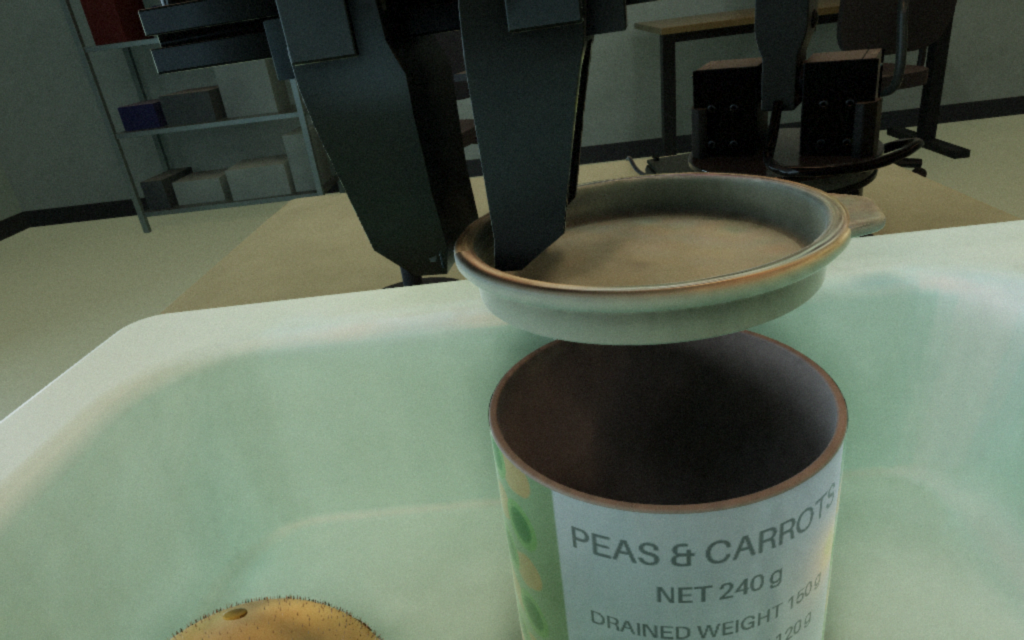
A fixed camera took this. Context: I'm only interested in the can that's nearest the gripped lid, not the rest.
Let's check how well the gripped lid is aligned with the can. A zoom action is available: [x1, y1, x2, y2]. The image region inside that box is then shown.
[420, 0, 1020, 600]
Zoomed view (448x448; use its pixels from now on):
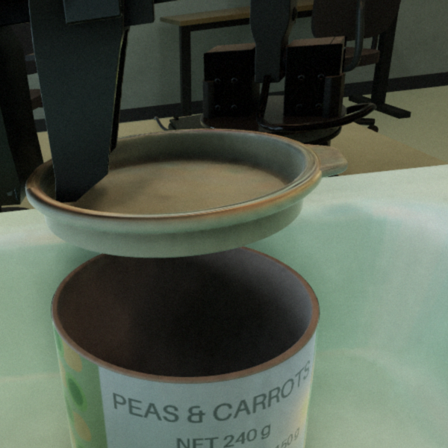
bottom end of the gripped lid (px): [167, 201]
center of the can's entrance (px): [177, 293]
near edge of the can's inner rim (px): [181, 376]
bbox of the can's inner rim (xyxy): [57, 240, 311, 375]
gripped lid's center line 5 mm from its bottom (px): [166, 181]
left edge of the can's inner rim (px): [59, 295]
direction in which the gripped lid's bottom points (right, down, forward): [0.13, 0.90, 0.41]
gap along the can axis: 22.4 mm
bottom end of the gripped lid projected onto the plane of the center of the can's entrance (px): [170, 283]
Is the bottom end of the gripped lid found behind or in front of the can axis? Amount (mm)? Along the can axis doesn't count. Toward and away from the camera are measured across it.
behind, 5.2 mm
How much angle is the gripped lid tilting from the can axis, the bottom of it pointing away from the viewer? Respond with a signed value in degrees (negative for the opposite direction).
-1
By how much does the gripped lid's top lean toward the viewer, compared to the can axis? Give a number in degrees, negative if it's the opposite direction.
-1
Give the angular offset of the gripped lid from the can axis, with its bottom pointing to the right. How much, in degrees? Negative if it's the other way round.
1
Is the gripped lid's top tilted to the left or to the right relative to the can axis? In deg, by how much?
left, 1°
